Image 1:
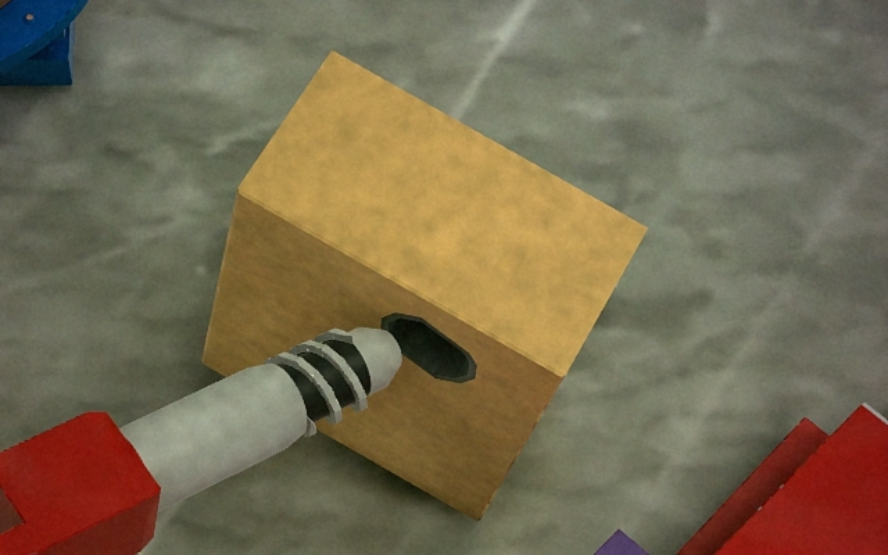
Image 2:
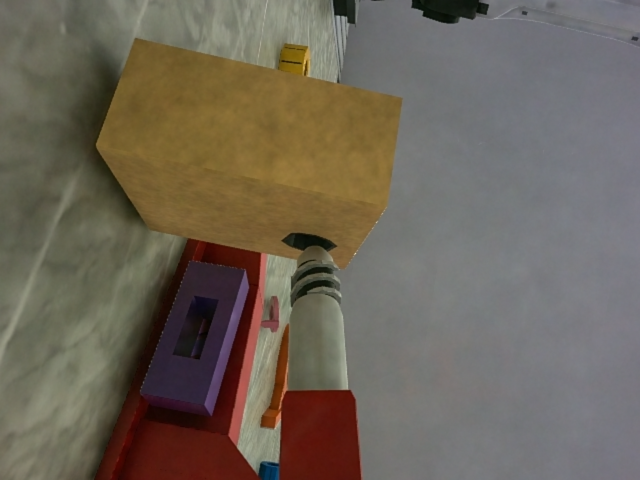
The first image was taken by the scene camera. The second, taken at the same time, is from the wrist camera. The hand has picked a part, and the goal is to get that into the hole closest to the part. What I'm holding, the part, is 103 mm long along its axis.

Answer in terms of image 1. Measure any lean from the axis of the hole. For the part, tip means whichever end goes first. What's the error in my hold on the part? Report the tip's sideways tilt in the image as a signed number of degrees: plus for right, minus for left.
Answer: 29°

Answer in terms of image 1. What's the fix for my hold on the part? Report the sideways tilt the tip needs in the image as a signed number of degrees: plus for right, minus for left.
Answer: -29°

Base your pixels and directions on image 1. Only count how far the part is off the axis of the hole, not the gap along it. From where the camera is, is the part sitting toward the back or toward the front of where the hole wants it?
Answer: front

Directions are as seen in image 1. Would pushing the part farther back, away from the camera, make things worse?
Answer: No

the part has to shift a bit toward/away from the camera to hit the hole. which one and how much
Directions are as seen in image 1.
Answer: away, 1.8 mm

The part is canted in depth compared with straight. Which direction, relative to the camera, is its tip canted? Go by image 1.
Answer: Away from the camera

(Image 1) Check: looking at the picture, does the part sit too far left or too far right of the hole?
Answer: Too far left

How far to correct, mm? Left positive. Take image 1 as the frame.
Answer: -5.3 mm
